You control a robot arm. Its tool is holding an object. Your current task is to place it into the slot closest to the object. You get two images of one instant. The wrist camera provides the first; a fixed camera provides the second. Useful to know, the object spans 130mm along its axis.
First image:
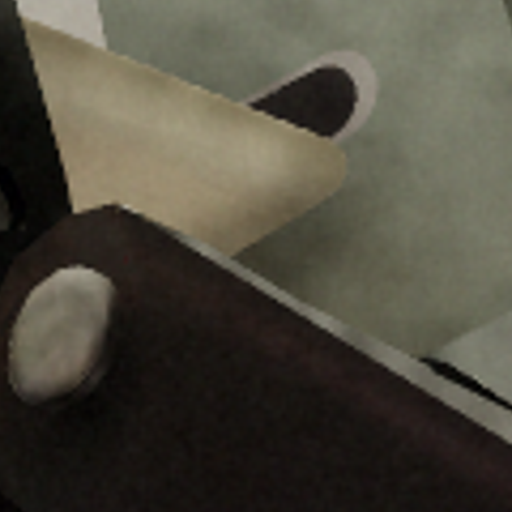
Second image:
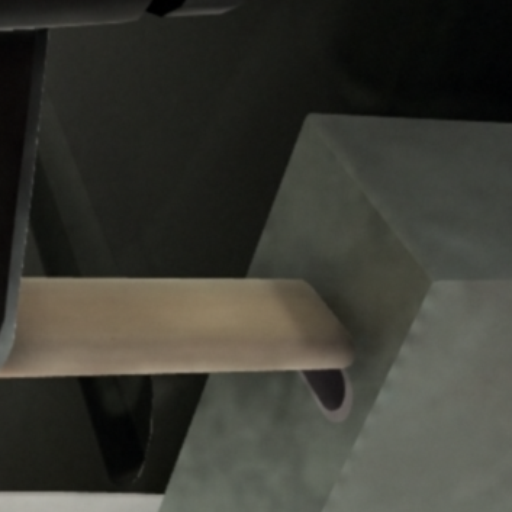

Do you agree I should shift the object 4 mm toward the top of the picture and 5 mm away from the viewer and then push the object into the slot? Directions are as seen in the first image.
No. Tilt the object's back end 8° toward the top of the picture, pivoting on its leading end. Then make that move, and push it straight in.
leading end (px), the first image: (276, 204)
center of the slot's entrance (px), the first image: (271, 130)
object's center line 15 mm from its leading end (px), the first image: (147, 157)
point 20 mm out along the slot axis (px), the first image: (116, 23)
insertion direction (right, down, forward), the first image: [0.54, 0.50, 0.68]
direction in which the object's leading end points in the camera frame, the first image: [0.59, 0.37, 0.71]
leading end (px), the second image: (327, 323)
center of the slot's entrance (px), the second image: (315, 362)
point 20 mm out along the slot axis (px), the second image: (166, 367)
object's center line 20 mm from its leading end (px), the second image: (186, 323)
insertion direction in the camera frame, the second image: [0.93, -0.02, 0.37]
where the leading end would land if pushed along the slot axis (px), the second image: (335, 323)
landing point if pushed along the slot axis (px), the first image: (285, 209)

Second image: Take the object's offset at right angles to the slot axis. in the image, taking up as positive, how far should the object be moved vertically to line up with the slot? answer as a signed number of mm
-5 mm

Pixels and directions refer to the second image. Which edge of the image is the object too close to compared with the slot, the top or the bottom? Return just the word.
top
